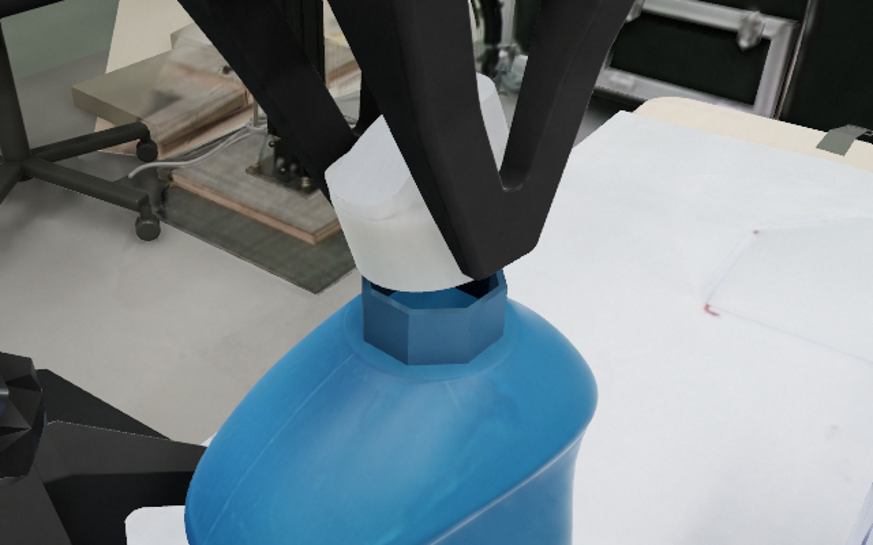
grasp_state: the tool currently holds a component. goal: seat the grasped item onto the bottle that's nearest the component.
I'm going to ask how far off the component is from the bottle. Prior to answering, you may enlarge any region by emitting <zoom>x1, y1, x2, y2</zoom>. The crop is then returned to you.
<zoom>290, 130, 600, 440</zoom>
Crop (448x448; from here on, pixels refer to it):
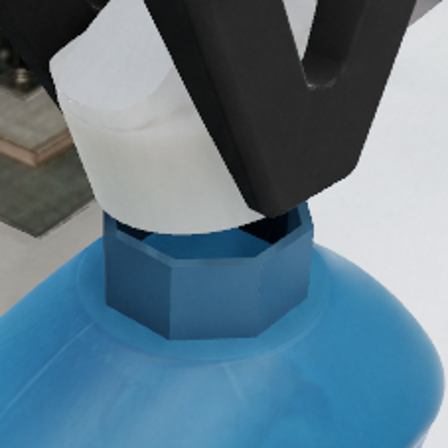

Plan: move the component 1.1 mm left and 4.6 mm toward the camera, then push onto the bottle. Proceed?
Not yet. Tilt the component's rear end 15° right and 5° away from the camera, pivoting on its bottom. Then make that move, and push it straight on.
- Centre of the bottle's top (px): (206, 205)
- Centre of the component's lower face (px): (217, 151)
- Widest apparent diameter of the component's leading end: 260 px
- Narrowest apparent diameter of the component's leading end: 147 px
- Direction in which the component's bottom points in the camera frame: [0.23, 0.77, 0.60]
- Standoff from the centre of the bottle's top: 4.9 mm
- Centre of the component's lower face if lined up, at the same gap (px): (207, 170)
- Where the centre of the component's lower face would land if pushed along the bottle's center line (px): (216, 185)
